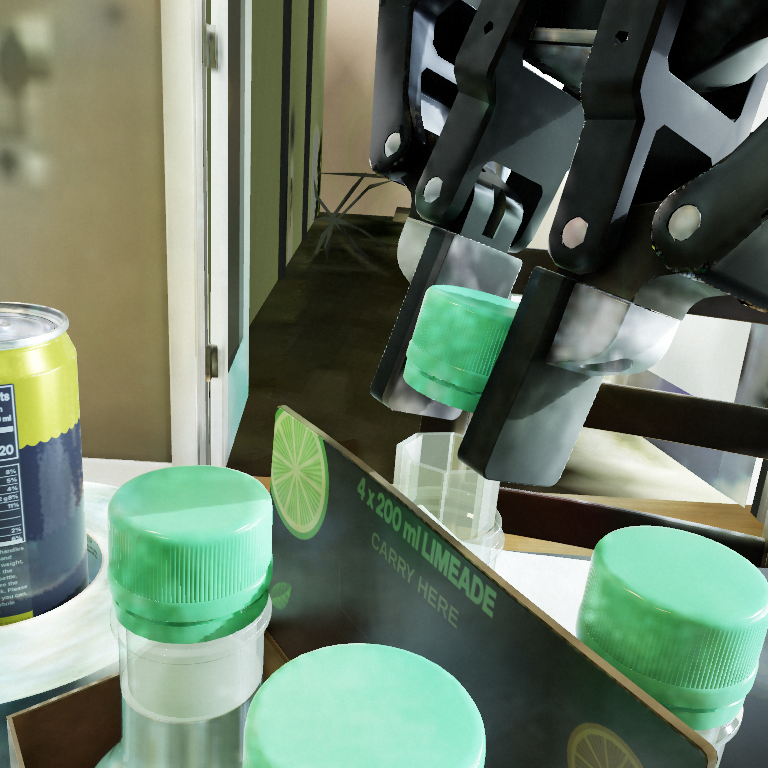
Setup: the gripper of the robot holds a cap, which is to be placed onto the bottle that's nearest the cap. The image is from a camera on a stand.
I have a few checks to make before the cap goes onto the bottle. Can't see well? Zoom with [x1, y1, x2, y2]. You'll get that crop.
[290, 230, 570, 510]
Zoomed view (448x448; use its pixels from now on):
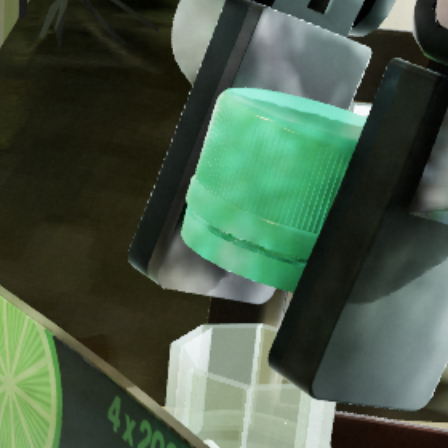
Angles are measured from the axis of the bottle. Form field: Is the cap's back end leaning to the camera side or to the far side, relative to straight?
The back end leans 4° to the far side.
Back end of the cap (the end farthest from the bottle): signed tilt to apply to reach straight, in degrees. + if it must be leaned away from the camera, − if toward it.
-4°
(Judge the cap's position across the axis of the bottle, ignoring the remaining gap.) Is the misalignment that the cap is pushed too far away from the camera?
Yes
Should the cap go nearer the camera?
Yes
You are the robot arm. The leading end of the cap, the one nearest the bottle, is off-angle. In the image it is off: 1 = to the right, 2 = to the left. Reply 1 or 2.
2
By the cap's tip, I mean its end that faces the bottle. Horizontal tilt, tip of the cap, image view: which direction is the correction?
Right
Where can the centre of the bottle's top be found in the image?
[254, 354]
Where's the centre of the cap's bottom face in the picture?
[278, 260]
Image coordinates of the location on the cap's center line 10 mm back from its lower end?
[302, 183]
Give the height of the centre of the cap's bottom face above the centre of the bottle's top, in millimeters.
11.3
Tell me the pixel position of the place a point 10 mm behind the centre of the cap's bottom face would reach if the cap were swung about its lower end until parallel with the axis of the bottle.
[287, 181]
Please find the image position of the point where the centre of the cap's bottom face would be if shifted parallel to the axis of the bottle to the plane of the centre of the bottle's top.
[269, 344]
